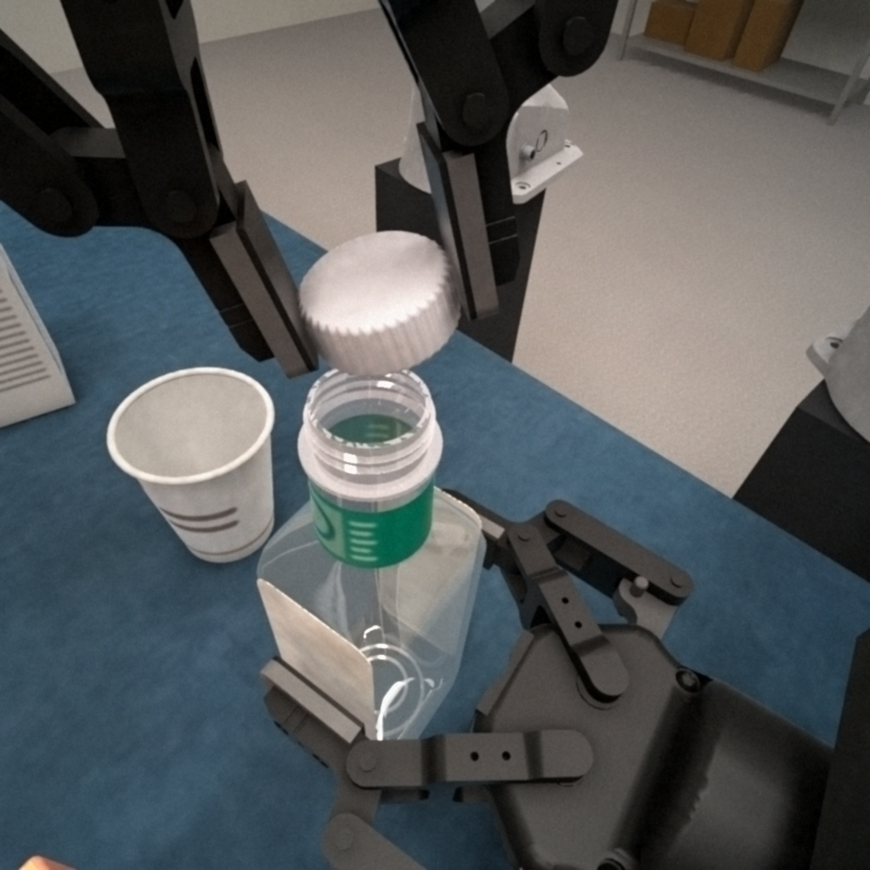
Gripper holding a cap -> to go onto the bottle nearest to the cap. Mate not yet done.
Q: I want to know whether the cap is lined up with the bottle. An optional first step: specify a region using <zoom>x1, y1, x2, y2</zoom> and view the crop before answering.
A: <zoom>200, 210, 530, 540</zoom>
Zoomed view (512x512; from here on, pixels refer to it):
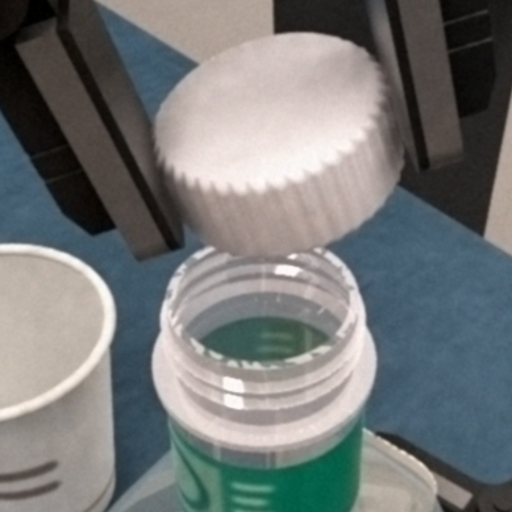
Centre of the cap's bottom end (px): x=290, y=173
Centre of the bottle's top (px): x=263, y=296
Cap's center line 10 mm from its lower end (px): x=272, y=123
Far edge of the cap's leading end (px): x=285, y=102
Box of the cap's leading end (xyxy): [178, 98, 405, 261]
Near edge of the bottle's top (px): x=263, y=369
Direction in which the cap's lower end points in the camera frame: [0.20, 0.60, 0.78]
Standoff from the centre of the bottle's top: 13.1 mm
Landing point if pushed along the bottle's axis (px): x=290, y=237
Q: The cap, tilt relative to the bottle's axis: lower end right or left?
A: Right
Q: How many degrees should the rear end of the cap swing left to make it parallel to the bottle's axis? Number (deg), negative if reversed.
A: -15
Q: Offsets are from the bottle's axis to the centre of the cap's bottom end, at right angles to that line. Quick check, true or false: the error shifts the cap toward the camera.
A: False
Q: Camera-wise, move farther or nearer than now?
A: Nearer
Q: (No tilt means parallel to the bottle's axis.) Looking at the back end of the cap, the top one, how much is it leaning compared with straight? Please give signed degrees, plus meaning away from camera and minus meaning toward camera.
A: -4°
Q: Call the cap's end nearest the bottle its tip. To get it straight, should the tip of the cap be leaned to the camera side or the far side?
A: Lean it 4° to the camera side.
